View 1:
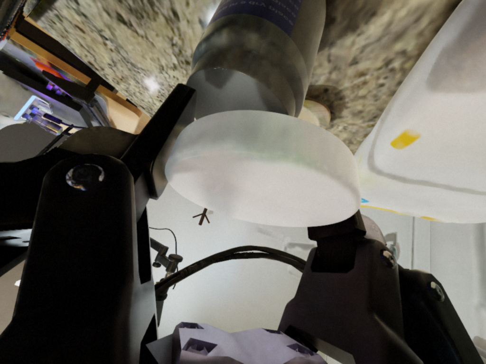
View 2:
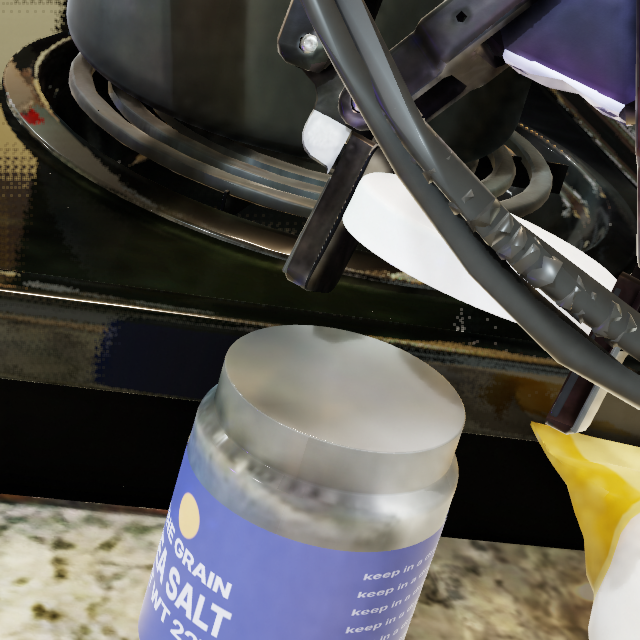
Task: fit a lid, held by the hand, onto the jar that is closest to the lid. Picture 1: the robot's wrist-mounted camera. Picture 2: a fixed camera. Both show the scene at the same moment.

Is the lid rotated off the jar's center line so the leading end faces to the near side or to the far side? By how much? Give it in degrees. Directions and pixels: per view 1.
far side, 11 degrees
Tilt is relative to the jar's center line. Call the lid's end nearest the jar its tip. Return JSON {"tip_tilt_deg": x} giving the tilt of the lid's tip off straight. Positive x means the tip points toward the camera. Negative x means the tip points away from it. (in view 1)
{"tip_tilt_deg": -11}
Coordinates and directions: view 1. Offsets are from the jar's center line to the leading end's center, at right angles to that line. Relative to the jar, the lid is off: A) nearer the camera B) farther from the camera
A
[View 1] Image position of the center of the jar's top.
(236, 122)
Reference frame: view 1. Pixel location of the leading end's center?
(257, 179)
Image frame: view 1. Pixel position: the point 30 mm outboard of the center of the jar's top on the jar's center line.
(216, 171)
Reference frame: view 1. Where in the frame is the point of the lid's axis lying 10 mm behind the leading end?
(252, 202)
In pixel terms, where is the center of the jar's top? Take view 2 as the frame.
(346, 383)
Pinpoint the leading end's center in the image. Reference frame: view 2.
(472, 273)
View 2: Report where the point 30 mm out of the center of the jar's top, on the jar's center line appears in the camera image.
(379, 268)
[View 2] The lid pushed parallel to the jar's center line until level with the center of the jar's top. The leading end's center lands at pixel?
(435, 389)
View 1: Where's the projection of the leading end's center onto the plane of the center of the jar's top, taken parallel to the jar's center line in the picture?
(276, 119)
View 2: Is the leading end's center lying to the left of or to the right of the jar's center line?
right
